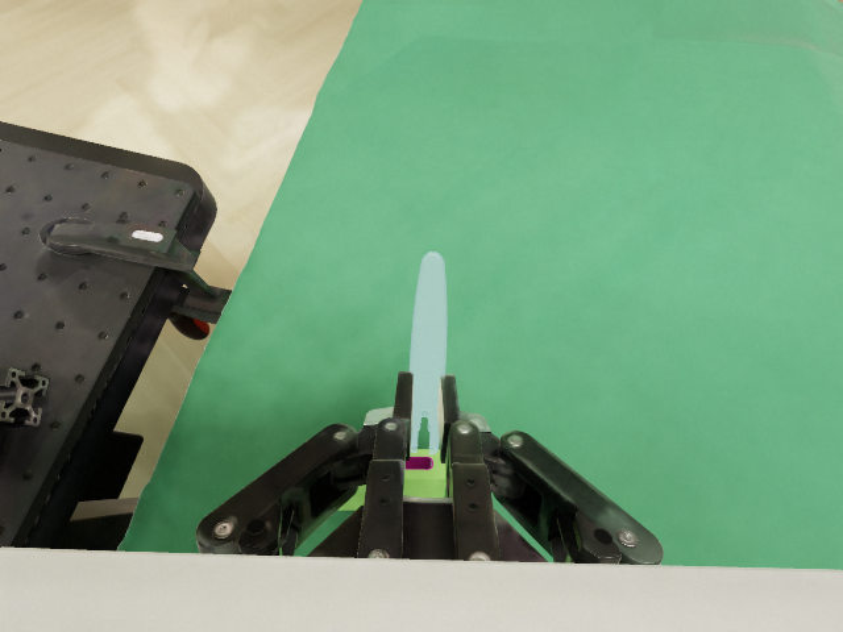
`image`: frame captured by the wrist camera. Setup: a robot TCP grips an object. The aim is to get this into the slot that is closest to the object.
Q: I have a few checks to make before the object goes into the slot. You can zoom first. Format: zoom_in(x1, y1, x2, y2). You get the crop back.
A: zoom_in(360, 360, 500, 500)
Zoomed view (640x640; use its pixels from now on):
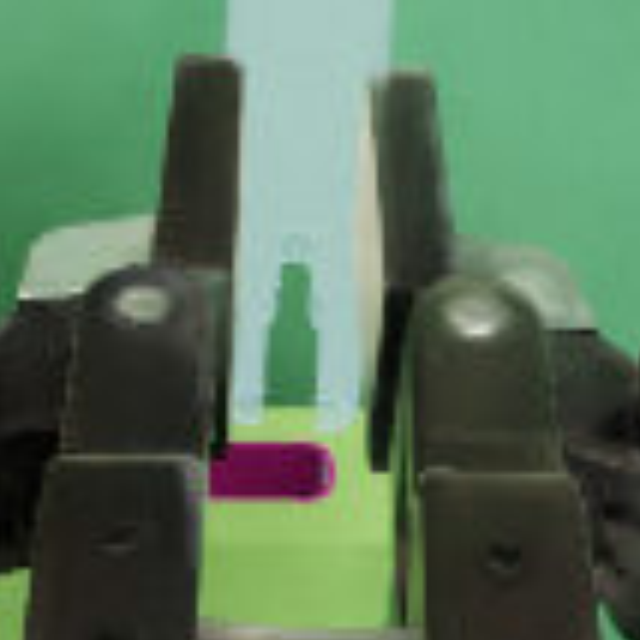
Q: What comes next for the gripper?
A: Tilt the object's back end 9° towards the camera, pivoting on its leading end. Twist it 6° counterclockwise, as seen from its back end. Shift the object 4.0 mm left and 1.7 mm towards the camera. Then guide it straight in.
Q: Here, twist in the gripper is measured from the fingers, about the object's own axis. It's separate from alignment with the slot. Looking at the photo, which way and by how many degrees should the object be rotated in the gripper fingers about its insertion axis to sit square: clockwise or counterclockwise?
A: counterclockwise, 4°
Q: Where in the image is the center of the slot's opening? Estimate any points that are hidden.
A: (252, 471)
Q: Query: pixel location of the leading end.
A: (289, 409)
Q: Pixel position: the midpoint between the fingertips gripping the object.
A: (300, 137)
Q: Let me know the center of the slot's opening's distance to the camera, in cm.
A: 25.0 cm
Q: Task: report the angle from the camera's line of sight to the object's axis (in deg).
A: 41°
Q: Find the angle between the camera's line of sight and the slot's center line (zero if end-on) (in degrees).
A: 31°
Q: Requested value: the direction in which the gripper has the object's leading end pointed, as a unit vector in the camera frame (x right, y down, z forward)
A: [-0.03, 0.85, 0.52]
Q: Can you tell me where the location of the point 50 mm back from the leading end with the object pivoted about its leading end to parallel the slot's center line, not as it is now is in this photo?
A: (306, 132)
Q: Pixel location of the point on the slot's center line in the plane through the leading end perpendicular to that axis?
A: (254, 420)
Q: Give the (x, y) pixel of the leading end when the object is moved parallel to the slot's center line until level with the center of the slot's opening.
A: (285, 460)
